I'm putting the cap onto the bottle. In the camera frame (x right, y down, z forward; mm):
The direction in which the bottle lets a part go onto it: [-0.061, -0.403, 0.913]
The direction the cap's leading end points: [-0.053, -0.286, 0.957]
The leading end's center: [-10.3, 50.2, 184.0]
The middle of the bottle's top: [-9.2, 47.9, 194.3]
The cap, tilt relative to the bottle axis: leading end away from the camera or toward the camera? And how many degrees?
Away, 7°
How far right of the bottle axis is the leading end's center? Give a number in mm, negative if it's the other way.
-1.7
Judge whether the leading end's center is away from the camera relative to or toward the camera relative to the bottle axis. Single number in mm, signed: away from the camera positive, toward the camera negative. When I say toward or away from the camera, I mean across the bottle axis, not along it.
-2.0
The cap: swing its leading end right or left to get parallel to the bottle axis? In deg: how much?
0°
